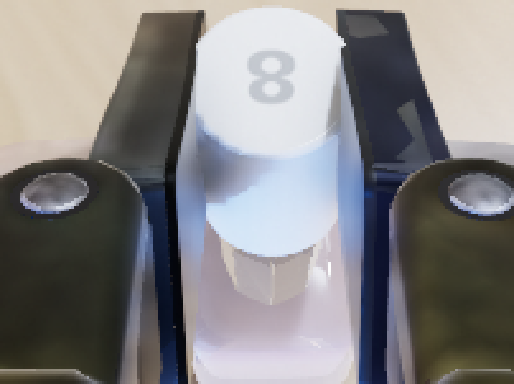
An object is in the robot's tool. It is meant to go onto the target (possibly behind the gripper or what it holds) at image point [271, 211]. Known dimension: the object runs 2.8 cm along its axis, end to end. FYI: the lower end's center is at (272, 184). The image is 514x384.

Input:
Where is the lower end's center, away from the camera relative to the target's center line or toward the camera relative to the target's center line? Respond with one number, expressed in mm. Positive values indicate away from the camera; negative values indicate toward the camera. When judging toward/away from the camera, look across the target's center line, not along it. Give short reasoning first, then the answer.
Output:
Lower end at (272, 184), target at (271, 211)
Gap along the axis ≈ 4.1 mm
Pushed straight on, it lands at (271, 194)
Its miss has a component of 17.4 px away from the camera
Scale that way ≈ 7.91 px/mm
Offset = 17.4 / 7.91 = 2.2 mm
Final answer: 2.2
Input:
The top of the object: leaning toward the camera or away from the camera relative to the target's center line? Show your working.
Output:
Lower end at (272, 184)
20 mm back along its center line: (271, 111)
If it were straight, that would be at (272, 127)
The difference has a component of 17.0 px away from the camera
At about 9.07 px/mm, that's 17.0 / 9.07 = 1.9 mm
Its top leans asin(1.9 / 20) = 5° that way, so its lower end points toward the camera
Final answer: Away
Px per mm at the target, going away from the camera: 8.0
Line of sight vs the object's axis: 22°
